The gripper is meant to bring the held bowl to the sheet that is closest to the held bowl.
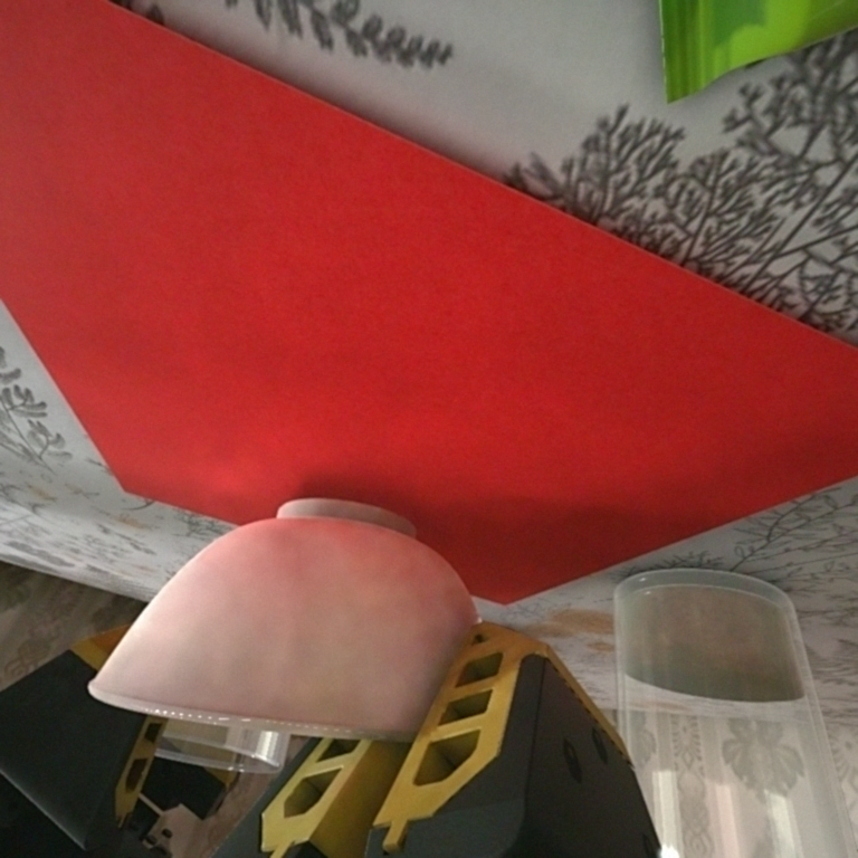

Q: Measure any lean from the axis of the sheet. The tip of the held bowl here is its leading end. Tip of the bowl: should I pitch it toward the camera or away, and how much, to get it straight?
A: Away, 5°

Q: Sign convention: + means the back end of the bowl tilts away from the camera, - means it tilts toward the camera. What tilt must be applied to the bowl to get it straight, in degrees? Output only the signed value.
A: -5

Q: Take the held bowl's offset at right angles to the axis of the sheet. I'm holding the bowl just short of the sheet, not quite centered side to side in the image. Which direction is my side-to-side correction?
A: Rightward.

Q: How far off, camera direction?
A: 31 mm too far from the camera.

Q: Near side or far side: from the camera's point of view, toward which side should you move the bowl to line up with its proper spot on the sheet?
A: Near side

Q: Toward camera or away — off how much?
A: 31 mm away from the camera.

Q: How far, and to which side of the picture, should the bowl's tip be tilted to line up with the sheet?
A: 7° to the right
